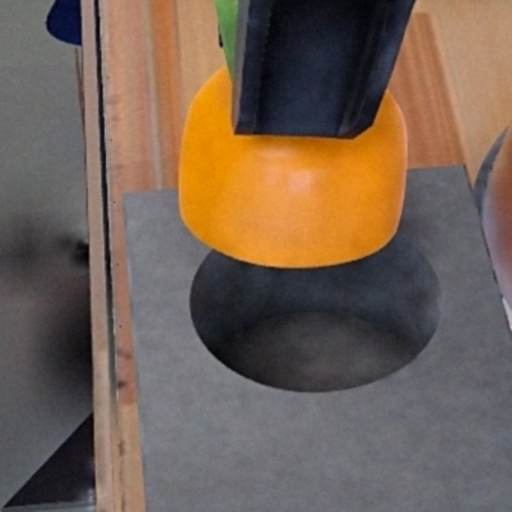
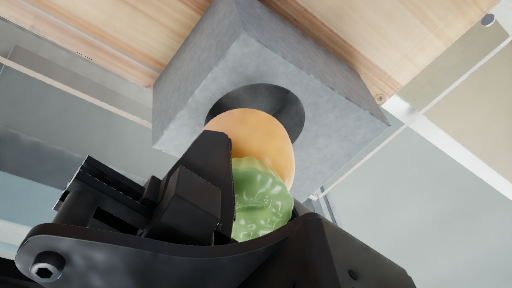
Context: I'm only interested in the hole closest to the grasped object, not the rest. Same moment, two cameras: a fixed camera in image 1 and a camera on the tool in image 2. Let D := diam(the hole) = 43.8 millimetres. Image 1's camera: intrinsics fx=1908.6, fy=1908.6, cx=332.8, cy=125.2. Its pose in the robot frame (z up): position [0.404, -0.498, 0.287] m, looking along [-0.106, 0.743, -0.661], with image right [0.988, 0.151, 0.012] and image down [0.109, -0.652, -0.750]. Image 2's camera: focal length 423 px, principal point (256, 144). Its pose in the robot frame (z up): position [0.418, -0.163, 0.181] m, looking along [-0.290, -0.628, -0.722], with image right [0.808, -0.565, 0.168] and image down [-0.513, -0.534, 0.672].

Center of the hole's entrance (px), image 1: (316, 297)
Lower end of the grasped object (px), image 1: (288, 216)
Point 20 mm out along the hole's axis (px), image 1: (316, 214)
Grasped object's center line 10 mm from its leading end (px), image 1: (293, 164)
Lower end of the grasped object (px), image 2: (243, 150)
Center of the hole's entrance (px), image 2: (255, 126)
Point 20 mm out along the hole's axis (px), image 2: (264, 159)
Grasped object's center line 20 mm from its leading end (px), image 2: (244, 177)
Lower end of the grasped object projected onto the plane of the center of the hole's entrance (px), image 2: (238, 127)
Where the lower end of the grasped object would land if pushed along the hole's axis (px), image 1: (289, 275)
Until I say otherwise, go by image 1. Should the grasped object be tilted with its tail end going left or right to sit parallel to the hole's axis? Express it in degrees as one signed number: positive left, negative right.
4.8
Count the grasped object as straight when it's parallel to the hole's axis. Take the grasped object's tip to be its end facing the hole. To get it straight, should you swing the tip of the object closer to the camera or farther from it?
farther
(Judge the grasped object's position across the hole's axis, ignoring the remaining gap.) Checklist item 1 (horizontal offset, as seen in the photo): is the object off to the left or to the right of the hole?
Left
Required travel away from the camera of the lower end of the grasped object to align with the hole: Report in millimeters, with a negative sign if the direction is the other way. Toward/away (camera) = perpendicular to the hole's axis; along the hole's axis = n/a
-5.4
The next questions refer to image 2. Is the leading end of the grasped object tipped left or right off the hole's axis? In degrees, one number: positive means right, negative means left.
4.9
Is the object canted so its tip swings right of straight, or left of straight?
Right
